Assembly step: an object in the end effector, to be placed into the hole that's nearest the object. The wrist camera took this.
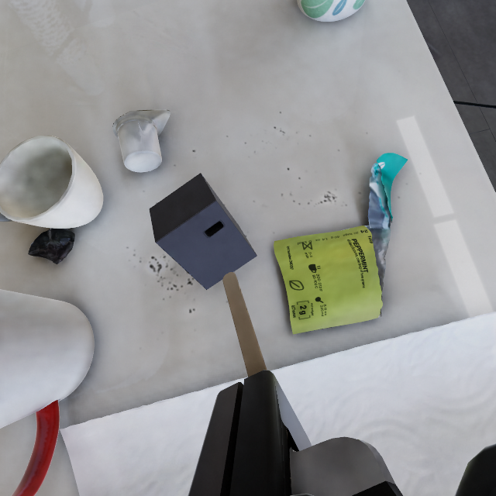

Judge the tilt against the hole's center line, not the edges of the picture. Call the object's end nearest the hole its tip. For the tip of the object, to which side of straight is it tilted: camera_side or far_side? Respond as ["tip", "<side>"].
["tip", "far_side"]
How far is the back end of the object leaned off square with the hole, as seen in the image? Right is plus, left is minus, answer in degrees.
-5°
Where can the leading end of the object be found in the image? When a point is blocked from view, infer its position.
[228, 274]
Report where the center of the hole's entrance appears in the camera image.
[214, 229]
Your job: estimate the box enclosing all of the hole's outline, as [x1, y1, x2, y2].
[204, 221, 223, 236]
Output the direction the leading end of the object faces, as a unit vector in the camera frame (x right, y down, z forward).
[-0.24, -0.58, 0.78]
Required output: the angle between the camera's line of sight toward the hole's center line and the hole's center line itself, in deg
35 degrees
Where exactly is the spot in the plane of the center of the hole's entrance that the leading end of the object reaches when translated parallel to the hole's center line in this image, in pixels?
[208, 230]
